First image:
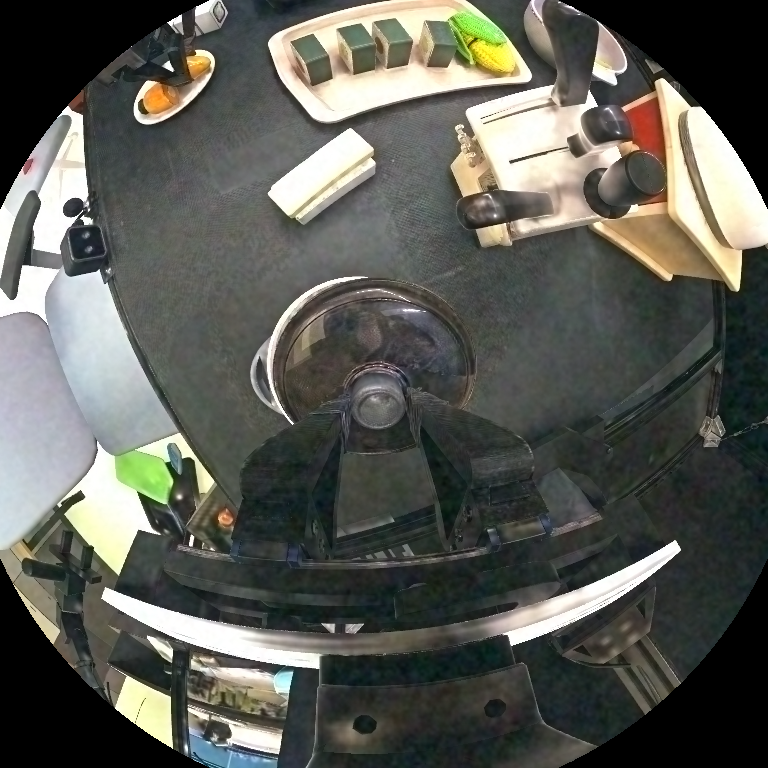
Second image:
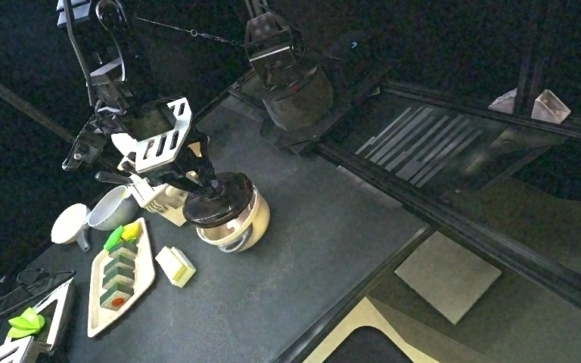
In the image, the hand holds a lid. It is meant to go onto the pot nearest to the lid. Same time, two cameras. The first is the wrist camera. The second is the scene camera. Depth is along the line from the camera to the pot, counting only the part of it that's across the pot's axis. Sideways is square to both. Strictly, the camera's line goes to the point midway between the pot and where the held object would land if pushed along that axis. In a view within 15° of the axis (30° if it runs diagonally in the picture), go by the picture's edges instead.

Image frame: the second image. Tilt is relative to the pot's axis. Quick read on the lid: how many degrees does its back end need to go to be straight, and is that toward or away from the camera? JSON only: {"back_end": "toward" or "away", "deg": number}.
{"back_end": "away", "deg": 6}
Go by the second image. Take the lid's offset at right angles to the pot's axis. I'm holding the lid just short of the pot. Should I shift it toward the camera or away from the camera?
I should shift it toward the camera.
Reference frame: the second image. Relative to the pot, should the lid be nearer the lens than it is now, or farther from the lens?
Nearer
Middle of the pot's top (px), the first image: (357, 373)
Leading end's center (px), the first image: (375, 377)
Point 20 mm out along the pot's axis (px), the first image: (356, 383)
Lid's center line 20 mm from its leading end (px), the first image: (378, 398)
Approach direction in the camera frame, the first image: [-0.05, -0.33, 0.94]
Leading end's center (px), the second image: (219, 198)
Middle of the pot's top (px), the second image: (225, 208)
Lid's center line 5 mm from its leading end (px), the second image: (217, 196)
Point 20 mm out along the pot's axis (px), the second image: (217, 201)
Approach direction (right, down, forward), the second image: [0.45, 0.59, 0.67]
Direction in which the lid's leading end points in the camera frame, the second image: [0.23, 0.70, 0.67]
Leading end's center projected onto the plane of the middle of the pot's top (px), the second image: (224, 203)
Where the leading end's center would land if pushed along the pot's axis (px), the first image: (375, 370)
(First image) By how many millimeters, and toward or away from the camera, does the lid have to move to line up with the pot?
2.0 mm away from the camera.
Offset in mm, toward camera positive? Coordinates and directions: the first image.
2.0 mm
